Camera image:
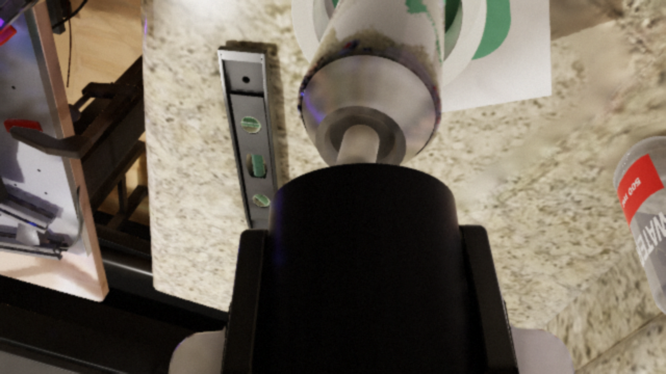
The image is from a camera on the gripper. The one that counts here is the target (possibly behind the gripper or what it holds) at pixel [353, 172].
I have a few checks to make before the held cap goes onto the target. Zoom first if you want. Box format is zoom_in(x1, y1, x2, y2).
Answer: zoom_in(180, 10, 500, 330)
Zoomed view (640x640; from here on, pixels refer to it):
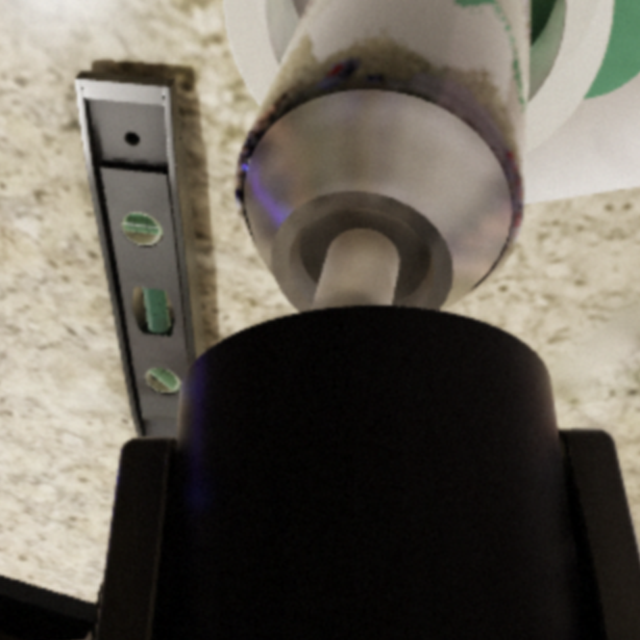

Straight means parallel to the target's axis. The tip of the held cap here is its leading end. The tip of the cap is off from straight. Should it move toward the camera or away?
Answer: away

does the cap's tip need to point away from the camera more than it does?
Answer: yes

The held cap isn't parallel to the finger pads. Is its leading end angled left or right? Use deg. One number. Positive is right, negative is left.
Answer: -0.4
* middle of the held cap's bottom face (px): [363, 403]
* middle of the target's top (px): [347, 324]
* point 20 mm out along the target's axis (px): [324, 417]
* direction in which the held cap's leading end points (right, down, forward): [0.00, -0.86, 0.50]
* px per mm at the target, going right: 6.6
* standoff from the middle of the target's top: 0.016 m
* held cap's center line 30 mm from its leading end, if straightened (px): [327, 582]
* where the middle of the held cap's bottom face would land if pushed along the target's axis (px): [378, 330]
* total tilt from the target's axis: 20.3 deg
